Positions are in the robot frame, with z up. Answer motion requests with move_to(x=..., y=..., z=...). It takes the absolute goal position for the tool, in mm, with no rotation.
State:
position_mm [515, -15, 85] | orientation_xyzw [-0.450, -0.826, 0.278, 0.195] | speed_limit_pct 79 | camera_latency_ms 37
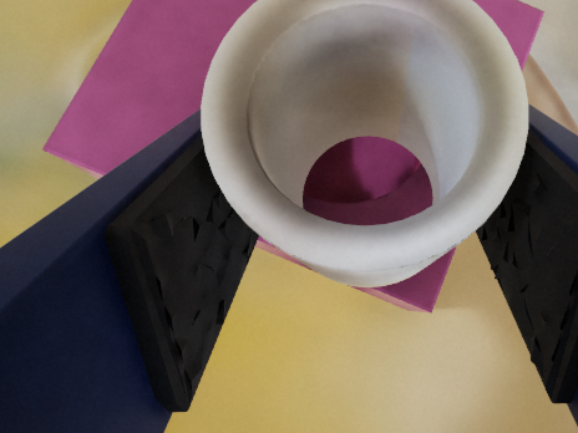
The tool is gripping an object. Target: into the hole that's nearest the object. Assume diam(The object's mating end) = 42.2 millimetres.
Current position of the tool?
[515, -15, 85]
